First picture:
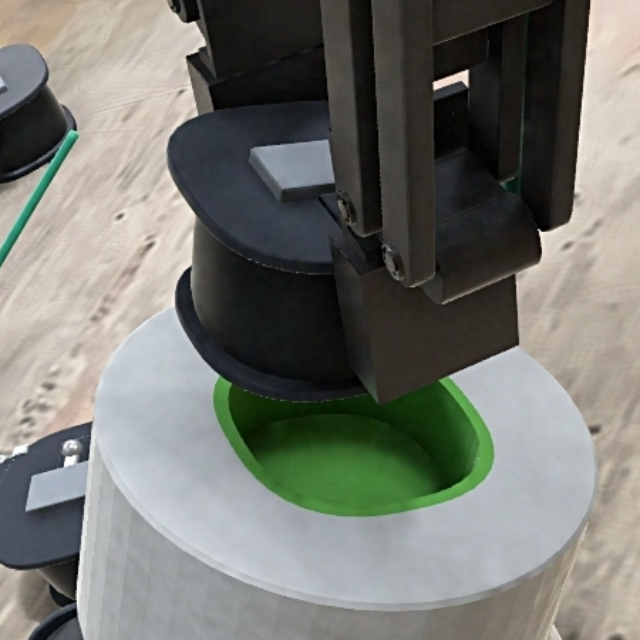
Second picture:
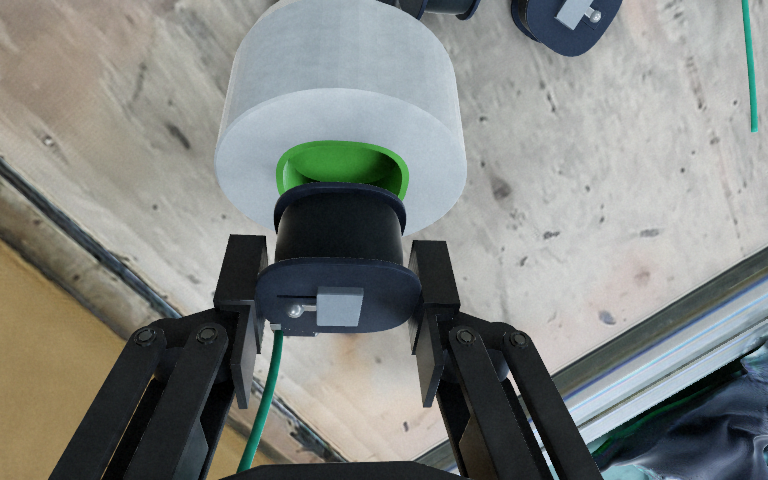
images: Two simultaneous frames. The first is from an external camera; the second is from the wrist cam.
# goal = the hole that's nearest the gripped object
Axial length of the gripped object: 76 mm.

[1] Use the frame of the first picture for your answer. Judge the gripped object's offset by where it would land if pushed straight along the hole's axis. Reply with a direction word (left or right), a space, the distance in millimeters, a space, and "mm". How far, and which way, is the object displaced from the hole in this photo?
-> left 8.7 mm

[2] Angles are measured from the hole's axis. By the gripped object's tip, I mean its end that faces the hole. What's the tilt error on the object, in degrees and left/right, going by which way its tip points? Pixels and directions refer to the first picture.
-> 2° right

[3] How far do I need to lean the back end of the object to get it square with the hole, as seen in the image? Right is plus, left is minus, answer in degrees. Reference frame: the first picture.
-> 2°

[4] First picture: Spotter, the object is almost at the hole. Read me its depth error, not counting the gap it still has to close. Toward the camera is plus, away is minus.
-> +6.1 mm
